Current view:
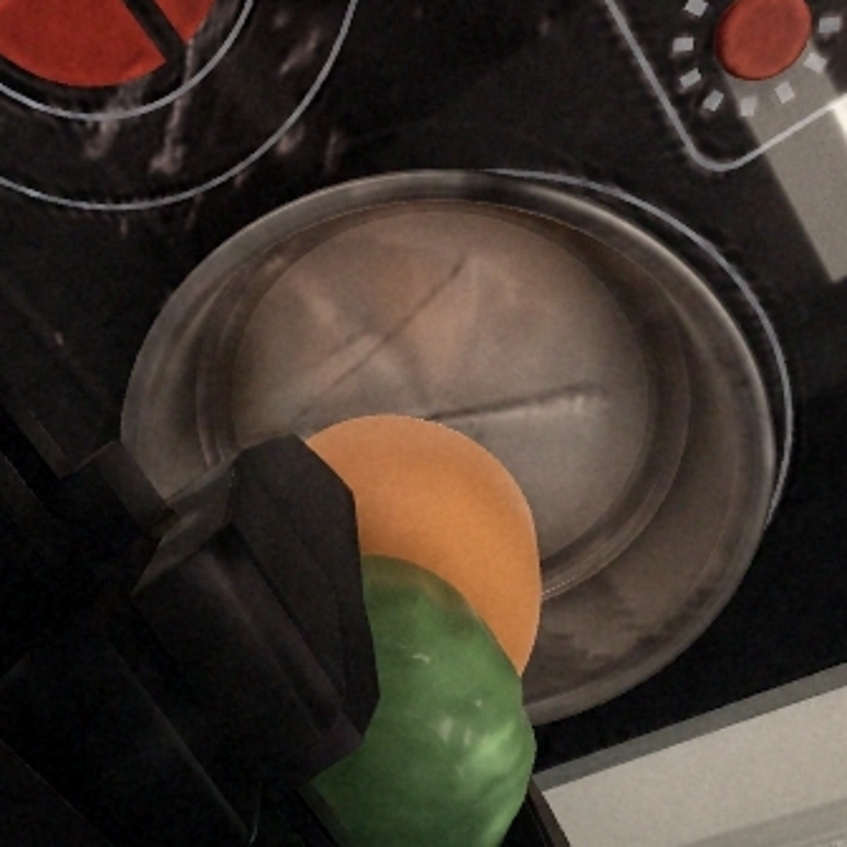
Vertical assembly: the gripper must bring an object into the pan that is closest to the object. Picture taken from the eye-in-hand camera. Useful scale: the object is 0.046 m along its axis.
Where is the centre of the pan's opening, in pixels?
[431, 500]
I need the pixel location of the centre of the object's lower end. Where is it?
[394, 541]
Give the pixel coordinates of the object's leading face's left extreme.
[262, 527]
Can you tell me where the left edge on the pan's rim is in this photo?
[145, 478]
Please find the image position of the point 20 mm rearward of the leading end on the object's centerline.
[375, 624]
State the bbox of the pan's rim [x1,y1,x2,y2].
[145, 202, 747, 720]
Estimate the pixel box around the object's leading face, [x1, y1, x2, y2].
[266, 413, 535, 658]
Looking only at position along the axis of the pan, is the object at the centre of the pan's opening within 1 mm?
no
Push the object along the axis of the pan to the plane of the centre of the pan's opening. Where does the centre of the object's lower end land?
[399, 495]
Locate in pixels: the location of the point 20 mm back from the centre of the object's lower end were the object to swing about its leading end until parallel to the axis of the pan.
[384, 644]
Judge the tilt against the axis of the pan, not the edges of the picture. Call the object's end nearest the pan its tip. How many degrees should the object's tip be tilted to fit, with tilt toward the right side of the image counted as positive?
-3°
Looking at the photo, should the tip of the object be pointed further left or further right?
It should be pointed further left.
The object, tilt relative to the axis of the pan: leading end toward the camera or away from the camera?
away
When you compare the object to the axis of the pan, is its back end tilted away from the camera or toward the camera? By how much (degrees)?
7° toward
